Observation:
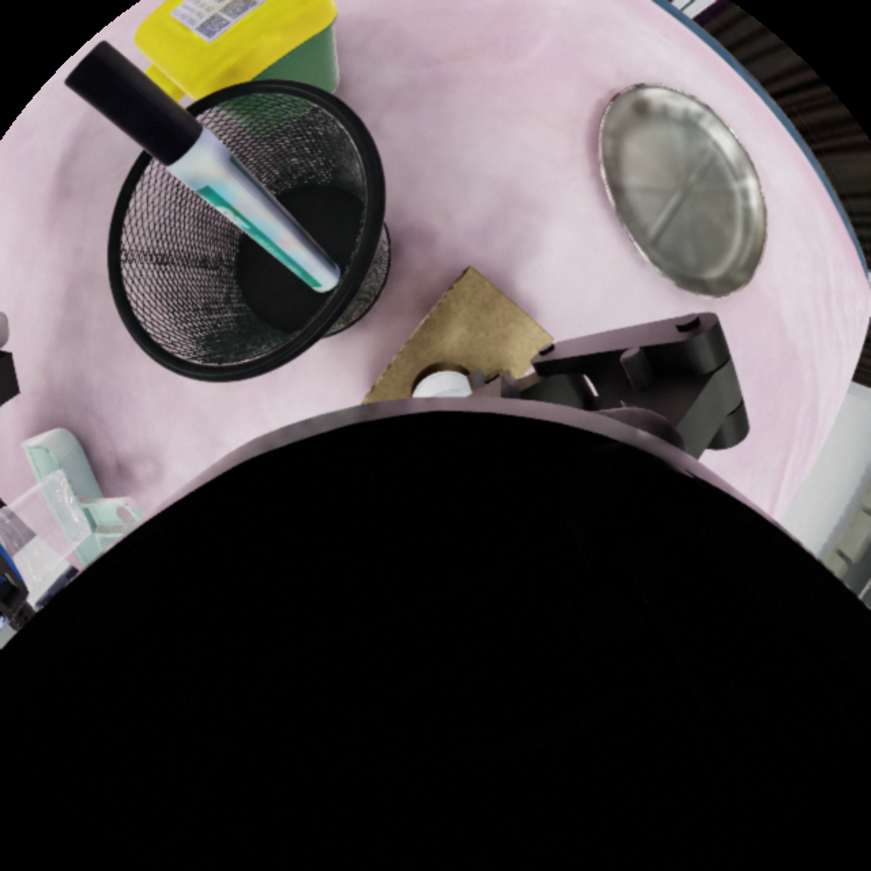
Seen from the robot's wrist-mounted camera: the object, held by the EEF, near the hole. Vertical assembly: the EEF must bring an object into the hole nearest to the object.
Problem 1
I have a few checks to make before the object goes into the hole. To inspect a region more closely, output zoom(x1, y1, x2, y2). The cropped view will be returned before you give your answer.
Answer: zoom(380, 350, 520, 490)
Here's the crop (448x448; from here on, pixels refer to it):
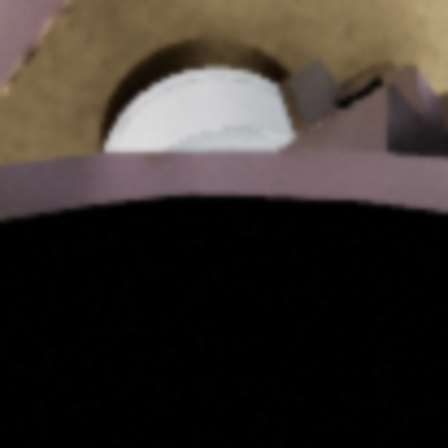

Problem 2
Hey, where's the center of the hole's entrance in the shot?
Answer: (208, 145)

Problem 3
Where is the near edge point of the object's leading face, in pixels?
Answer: (184, 71)

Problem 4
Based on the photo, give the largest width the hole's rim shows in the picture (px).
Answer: 217 px

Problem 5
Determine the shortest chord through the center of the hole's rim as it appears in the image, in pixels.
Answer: 208 px

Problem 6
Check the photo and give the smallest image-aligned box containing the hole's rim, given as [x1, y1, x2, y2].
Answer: [99, 38, 315, 247]

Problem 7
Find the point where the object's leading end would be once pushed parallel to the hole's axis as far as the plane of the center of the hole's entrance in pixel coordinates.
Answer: (208, 160)

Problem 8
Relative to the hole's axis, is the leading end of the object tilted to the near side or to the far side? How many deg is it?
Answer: Near side, 10°

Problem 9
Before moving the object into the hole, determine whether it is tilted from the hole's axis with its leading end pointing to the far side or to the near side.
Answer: Near side

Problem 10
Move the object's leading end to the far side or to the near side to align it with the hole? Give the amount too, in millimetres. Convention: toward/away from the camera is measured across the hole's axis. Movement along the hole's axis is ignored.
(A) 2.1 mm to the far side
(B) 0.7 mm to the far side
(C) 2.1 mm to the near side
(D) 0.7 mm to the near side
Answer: C

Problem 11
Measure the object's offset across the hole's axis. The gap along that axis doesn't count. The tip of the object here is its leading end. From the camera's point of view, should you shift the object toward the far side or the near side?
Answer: The near side
